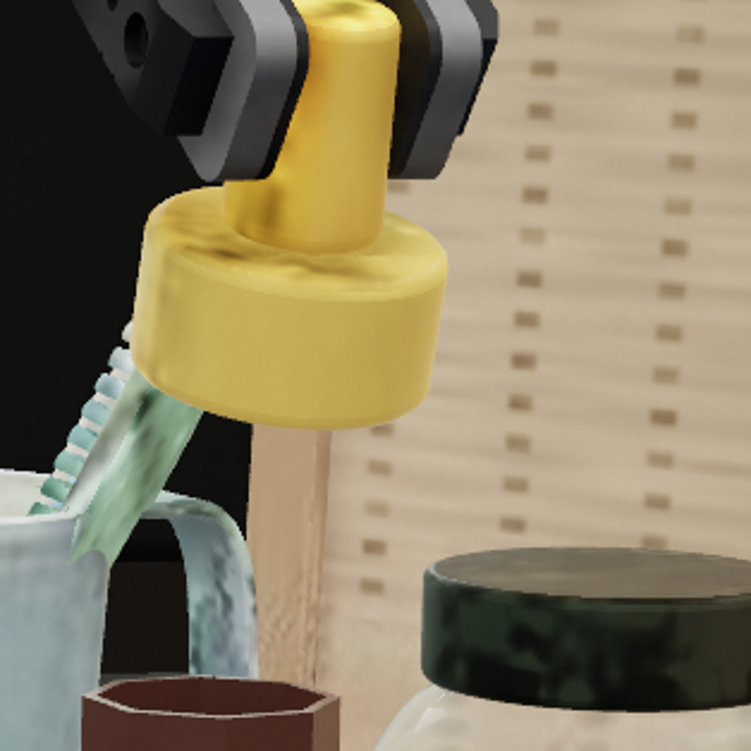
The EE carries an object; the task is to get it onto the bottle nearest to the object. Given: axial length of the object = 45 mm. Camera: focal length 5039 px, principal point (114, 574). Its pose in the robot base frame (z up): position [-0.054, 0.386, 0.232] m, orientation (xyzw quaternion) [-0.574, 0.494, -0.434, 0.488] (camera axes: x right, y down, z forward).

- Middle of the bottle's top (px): (211, 695)
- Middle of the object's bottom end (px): (277, 379)
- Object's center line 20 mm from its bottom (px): (301, 217)
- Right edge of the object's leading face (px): (426, 398)
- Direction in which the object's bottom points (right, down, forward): [-0.12, 0.92, 0.38]
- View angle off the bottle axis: 80°
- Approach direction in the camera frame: [-0.02, 0.99, 0.15]
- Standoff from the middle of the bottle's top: 36 mm
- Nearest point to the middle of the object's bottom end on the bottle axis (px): (217, 387)
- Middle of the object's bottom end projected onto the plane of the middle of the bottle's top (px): (270, 681)
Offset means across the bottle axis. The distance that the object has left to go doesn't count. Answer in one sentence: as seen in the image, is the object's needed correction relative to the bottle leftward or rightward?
Its needed correction is leftward.
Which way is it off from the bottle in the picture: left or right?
Right
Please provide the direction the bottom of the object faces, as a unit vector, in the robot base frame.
[0.22, 0.14, -0.96]
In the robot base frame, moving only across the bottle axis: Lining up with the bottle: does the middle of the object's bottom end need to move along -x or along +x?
-x
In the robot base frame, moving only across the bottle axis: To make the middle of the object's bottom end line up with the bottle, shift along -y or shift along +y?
+y
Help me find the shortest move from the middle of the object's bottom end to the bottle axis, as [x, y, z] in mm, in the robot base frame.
[-11.2, 5.7, 0.0]
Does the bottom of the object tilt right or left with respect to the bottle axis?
Left
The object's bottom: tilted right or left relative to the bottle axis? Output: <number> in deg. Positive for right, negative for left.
-7
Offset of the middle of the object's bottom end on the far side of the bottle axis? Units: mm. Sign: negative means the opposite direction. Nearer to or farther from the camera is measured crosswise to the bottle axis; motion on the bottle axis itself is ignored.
11
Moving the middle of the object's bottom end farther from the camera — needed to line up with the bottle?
No
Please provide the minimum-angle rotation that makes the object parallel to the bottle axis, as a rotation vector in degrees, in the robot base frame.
[-8, 13, 0]
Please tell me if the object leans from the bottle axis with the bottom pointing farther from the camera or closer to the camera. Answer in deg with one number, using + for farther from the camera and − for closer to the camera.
14
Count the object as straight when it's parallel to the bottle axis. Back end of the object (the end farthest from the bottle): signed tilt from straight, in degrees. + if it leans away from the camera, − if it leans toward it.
-14°
